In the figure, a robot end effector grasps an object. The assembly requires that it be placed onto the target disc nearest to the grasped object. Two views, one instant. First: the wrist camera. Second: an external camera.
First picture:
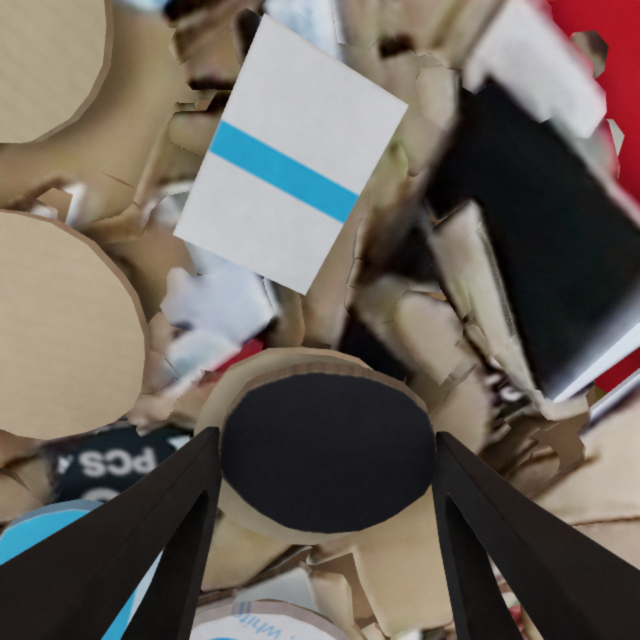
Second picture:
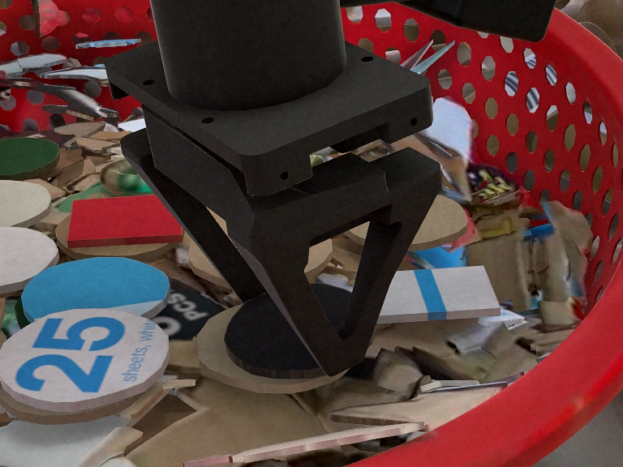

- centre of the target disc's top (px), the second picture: (279, 337)
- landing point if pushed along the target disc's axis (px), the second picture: (300, 341)
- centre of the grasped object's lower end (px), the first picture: (327, 449)
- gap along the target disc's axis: 4 mm
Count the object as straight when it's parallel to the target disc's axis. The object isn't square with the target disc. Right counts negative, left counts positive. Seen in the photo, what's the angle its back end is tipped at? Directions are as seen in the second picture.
6°
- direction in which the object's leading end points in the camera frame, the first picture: [0.03, -0.46, 0.89]
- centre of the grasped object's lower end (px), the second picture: (300, 333)
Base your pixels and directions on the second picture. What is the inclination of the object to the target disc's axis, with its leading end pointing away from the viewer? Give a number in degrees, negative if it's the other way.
3
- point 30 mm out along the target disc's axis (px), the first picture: (293, 548)
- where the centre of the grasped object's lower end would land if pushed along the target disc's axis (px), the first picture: (327, 440)
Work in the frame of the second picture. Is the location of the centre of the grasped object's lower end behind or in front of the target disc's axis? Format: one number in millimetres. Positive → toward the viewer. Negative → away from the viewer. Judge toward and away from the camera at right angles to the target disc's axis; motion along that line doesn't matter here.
3
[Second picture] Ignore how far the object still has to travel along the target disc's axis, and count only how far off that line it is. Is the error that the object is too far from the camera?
No
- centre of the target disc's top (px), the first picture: (302, 456)
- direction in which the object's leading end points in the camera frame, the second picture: [0.12, 0.86, 0.50]
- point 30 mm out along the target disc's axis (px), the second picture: (276, 264)
